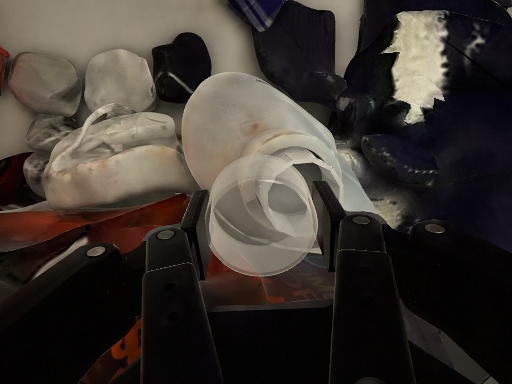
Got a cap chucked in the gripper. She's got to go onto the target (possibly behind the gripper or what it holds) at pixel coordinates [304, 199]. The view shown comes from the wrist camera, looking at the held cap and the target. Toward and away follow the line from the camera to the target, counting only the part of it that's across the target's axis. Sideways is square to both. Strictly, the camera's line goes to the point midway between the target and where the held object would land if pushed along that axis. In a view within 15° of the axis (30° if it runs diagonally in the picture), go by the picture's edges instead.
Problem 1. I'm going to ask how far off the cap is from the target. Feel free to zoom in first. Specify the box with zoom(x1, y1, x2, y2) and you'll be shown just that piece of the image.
zoom(120, 40, 400, 320)
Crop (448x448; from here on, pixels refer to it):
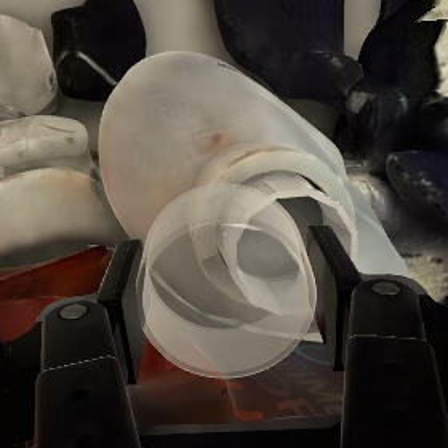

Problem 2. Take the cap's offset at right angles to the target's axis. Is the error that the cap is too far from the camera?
No

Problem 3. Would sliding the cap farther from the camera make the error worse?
No

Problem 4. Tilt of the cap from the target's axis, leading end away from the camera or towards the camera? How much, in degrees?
towards, 2 degrees

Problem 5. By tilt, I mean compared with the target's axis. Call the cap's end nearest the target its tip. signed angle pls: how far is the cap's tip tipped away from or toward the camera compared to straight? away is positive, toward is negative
-2°

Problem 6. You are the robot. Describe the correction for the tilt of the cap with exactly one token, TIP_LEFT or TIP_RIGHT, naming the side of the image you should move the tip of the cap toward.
TIP_LEFT
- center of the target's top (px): x=294, y=254
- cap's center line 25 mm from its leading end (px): x=227, y=303
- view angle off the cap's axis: 24 degrees
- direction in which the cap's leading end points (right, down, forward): [-0.02, -0.37, 0.93]
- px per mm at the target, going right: 3.3
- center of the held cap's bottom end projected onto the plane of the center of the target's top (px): x=221, y=255
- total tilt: 7 degrees
